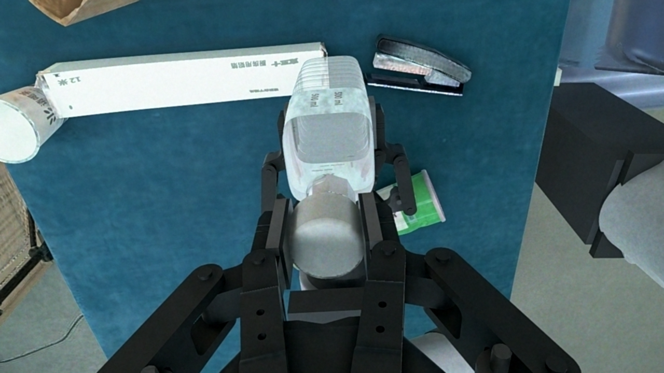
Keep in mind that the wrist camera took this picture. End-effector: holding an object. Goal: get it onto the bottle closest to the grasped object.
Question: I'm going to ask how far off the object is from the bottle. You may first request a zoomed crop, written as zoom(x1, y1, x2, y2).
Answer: zoom(240, 90, 420, 270)
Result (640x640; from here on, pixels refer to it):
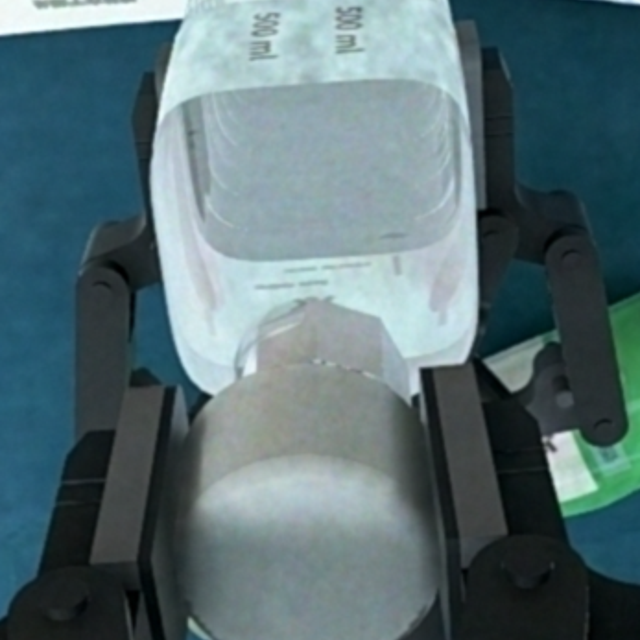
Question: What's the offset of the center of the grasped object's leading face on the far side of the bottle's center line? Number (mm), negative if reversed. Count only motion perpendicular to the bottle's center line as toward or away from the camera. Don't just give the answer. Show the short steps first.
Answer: Leading end at (307,469), bottle at (323,435)
Gap along the axis ≈ 28.7 mm
Pushed straight on, it lands at (310,352)
Its miss has a component of 82.6 px towards the camera
Scale that way ≈ 5.75 px/mm
Offset = 82.6 / 5.75 = 14.4 mm
=> -14.4
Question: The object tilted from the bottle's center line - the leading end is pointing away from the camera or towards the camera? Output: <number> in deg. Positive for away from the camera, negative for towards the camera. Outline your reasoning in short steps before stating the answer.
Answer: Leading end at (307,469)
20 mm back along its center line: (307,570)
If it were straight, that would be at (304,570)
The difference has a component of 0.1 px away from the camera
At about 6.72 px/mm, that's 0.1 / 6.72 = 0.0 mm
Its back end leans asin(0.0 / 20) = 0° that way
=> 0
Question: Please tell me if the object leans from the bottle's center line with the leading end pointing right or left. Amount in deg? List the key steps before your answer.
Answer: Leading end at (307,469)
20 mm back along its center line: (307,570)
If it were straight, that would be at (304,570)
The difference has a component of 2.7 px right
At about 8.61 px/mm, that's 2.7 / 8.61 = 0.3 mm
Its back end leans asin(0.3 / 20) = 1° that way, so its leading end points left
=> left, 1°
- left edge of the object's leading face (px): (180,468)
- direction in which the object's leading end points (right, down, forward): [-0.01, -0.52, 0.86]
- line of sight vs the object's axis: 36°
